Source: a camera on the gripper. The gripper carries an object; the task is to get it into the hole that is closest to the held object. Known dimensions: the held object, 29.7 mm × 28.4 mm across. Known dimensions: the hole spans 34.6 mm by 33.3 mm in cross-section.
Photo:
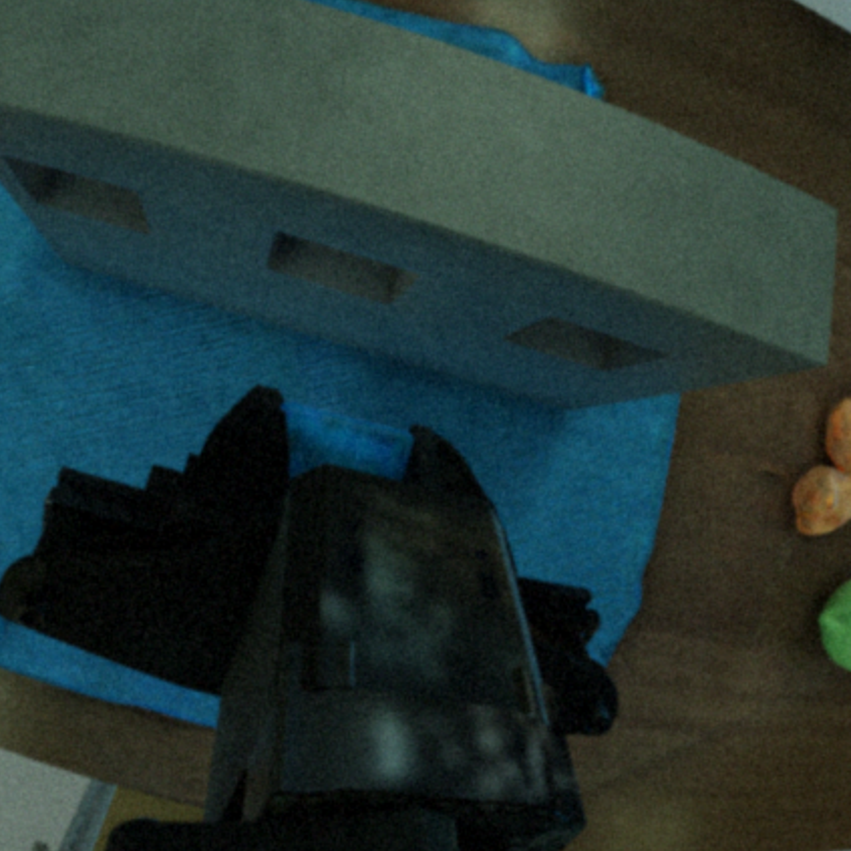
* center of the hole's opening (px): x=337, y=271
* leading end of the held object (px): x=338, y=413
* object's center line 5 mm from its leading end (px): x=332, y=436
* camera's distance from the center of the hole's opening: 18.0 cm
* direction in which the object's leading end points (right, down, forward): [0.26, -0.96, 0.08]
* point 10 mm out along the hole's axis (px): x=326, y=311
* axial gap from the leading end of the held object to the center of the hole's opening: 33.1 mm
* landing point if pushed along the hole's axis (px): x=377, y=270
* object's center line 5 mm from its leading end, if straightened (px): x=332, y=435
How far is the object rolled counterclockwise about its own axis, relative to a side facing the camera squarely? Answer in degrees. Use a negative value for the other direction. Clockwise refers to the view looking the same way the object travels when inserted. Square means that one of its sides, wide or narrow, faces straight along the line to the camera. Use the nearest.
-10
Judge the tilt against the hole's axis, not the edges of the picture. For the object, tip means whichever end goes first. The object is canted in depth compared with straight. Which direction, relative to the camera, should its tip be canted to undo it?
Away from the camera
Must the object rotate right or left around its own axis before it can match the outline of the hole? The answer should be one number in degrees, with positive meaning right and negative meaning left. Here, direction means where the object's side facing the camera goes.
-3
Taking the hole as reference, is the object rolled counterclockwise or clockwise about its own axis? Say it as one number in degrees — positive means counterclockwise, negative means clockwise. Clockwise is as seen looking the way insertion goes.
-3
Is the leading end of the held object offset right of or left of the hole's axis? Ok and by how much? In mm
right, 8.8 mm
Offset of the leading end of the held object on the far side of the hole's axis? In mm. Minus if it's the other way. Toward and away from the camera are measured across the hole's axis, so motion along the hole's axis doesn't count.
-9.8
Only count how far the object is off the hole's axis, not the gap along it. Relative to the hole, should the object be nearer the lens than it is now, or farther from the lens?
Farther
